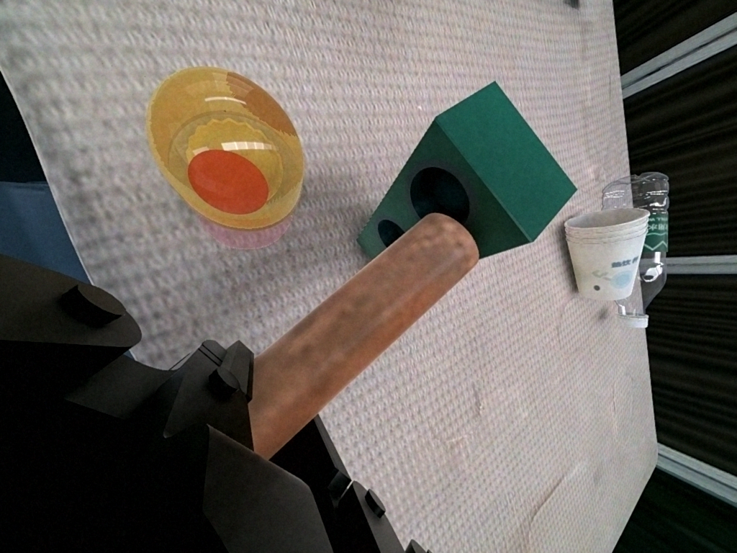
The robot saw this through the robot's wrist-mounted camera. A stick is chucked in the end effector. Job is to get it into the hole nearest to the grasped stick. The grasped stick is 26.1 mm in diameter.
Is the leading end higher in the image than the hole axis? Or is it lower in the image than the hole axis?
lower

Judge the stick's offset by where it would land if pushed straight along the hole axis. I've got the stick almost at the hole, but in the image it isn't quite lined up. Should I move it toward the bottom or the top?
top

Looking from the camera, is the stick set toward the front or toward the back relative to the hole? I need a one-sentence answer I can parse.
It is set toward the front.

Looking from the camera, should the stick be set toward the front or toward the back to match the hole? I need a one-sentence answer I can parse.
It should be set toward the back.

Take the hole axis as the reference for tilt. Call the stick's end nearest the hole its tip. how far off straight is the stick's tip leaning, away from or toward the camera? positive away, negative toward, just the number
-9°

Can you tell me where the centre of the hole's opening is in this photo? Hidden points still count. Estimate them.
(436, 202)

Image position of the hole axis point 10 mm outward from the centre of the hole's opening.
(420, 215)

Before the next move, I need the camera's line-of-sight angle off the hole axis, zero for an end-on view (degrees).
46°

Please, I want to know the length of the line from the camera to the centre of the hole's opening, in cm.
9.5 cm

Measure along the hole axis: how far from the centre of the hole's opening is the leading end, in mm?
9.5 mm

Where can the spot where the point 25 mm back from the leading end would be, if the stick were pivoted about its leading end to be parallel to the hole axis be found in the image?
(404, 282)

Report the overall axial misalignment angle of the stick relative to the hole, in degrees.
9°
